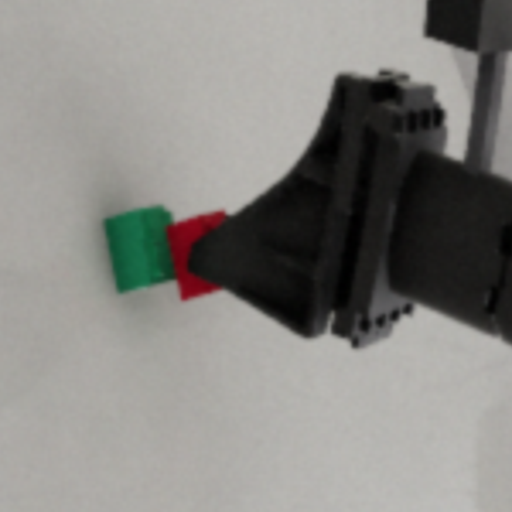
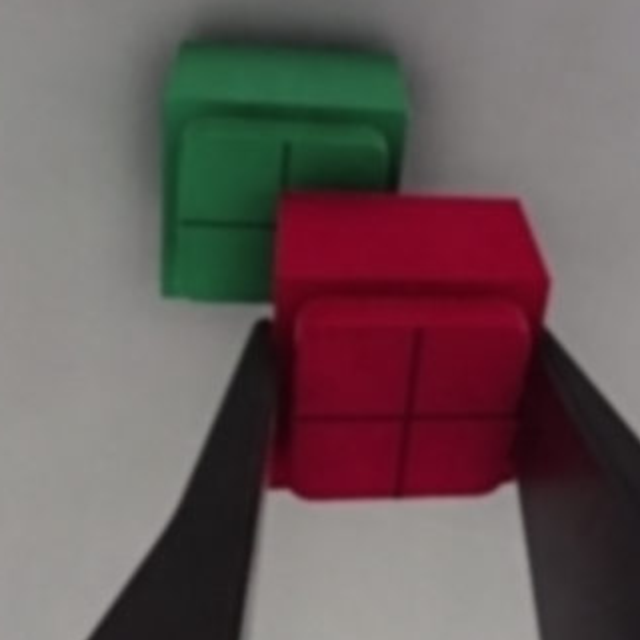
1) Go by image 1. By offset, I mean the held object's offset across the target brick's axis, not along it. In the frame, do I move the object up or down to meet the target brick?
up
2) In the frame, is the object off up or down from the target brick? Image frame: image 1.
down
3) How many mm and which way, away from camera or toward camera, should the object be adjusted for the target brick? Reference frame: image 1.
15.5 mm toward the camera.
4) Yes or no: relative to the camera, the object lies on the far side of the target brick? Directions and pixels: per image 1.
Yes
